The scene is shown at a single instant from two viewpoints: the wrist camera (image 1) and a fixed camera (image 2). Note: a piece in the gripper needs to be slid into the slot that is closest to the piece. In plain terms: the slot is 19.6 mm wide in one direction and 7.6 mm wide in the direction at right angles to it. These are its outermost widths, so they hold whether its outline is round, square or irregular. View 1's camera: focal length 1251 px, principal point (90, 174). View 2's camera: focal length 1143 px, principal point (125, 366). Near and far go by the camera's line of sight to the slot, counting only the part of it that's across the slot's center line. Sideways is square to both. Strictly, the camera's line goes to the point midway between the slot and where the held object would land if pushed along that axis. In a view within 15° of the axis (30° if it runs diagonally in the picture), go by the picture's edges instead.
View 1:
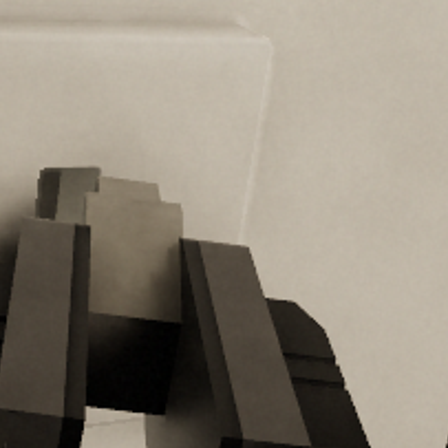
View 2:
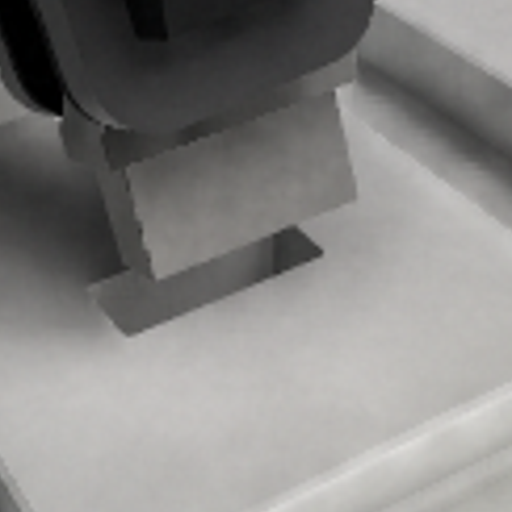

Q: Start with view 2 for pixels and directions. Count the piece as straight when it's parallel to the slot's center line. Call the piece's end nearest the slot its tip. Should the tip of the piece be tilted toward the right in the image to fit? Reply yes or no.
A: no

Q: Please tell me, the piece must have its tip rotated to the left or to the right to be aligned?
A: To the left.

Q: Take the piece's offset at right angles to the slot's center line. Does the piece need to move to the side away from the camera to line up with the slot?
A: Yes

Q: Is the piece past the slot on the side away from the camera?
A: No

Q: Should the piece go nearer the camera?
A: No

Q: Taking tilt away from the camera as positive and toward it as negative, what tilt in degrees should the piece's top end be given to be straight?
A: -21°

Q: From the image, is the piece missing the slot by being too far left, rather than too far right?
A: No

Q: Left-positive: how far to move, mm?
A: 3 mm

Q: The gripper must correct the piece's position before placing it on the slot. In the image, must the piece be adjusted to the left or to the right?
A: To the left
